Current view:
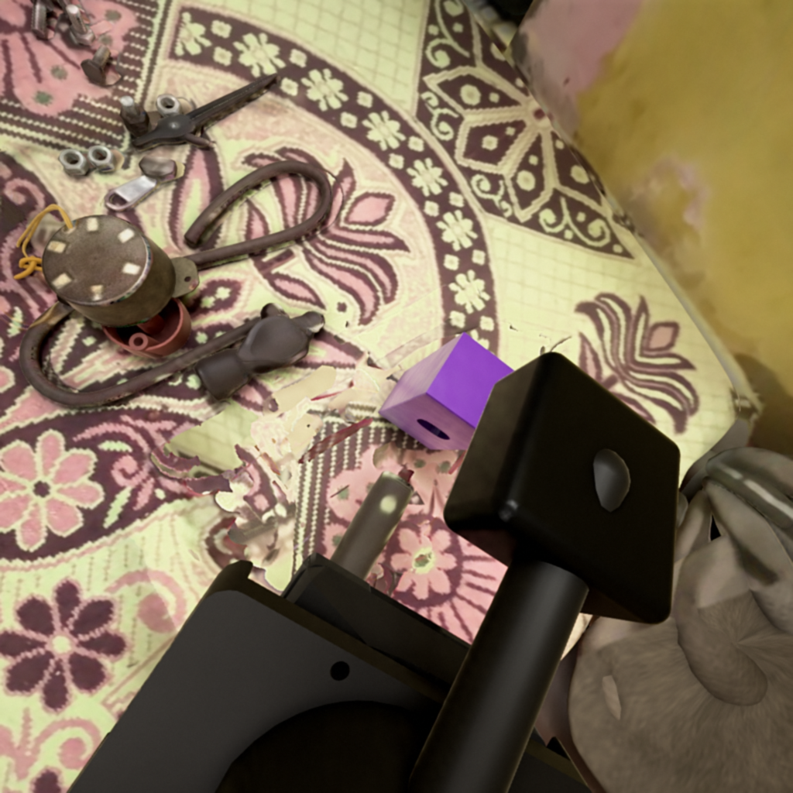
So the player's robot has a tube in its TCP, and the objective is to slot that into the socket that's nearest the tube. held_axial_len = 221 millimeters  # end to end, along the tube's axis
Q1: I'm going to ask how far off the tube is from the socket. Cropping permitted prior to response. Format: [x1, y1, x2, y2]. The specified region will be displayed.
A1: [290, 380, 520, 610]
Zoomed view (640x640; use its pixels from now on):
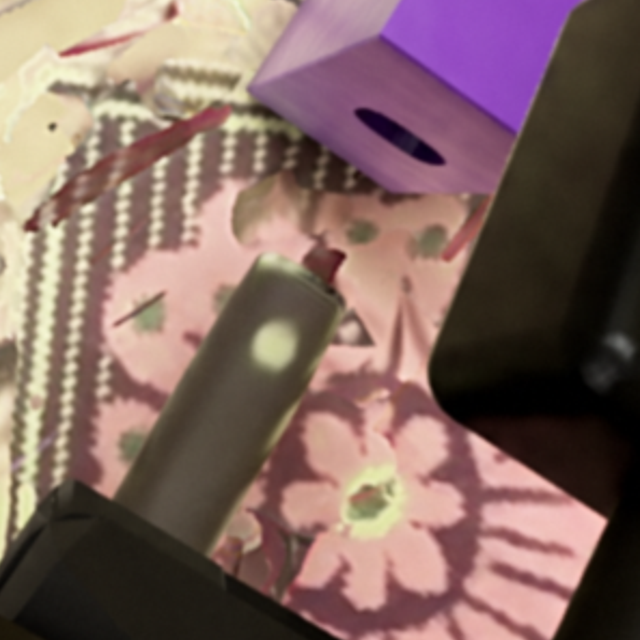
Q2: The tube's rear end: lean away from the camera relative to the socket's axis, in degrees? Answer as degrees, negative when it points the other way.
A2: -4
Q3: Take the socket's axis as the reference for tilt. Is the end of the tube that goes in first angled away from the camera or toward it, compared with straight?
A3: away
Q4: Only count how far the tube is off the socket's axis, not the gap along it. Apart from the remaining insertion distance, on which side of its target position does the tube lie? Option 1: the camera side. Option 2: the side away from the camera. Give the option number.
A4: 1
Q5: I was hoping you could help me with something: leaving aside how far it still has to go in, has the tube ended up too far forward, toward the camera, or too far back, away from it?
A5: forward
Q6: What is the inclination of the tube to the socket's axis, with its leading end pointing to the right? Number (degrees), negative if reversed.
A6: -1
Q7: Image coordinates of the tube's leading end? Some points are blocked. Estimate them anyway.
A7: (306, 274)
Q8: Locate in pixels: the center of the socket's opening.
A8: (399, 137)
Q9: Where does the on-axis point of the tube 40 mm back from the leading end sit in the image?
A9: (187, 480)
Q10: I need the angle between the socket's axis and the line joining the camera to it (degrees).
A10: 76°
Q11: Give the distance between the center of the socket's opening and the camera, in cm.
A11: 21.2 cm
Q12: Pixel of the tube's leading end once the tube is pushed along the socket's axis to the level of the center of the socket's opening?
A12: (398, 123)
